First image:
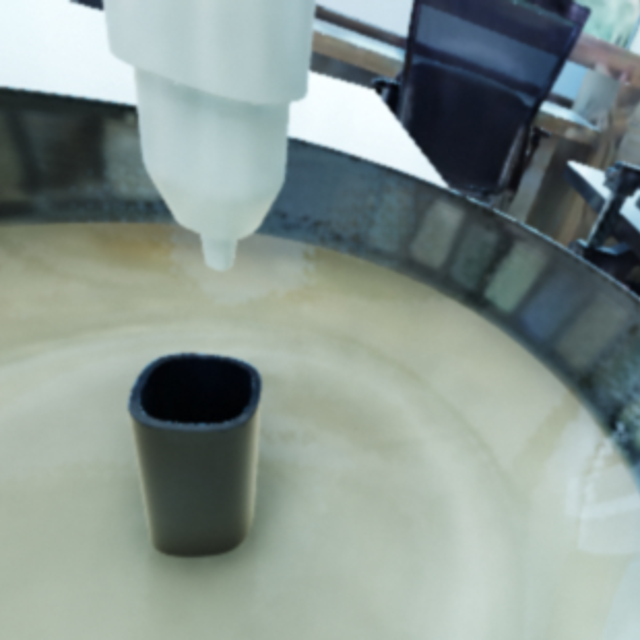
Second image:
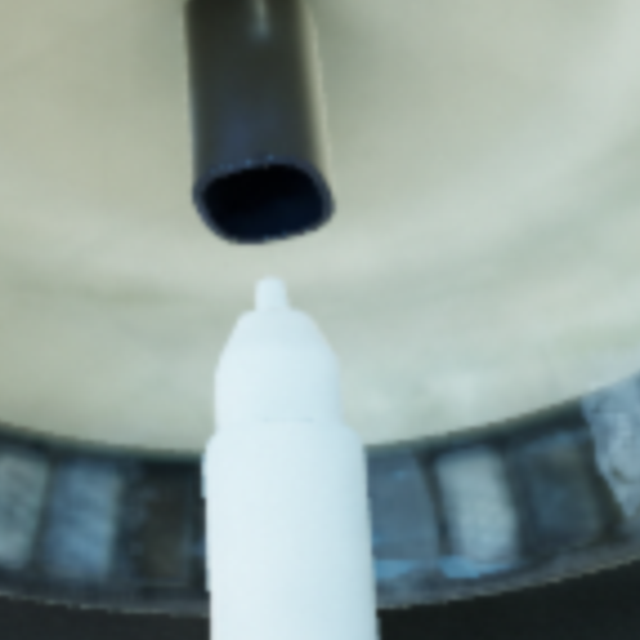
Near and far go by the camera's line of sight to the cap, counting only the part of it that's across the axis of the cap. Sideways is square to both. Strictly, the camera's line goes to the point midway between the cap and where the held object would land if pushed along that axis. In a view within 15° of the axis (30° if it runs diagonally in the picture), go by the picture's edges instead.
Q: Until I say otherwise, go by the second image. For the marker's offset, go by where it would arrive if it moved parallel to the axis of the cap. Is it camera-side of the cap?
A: Yes.
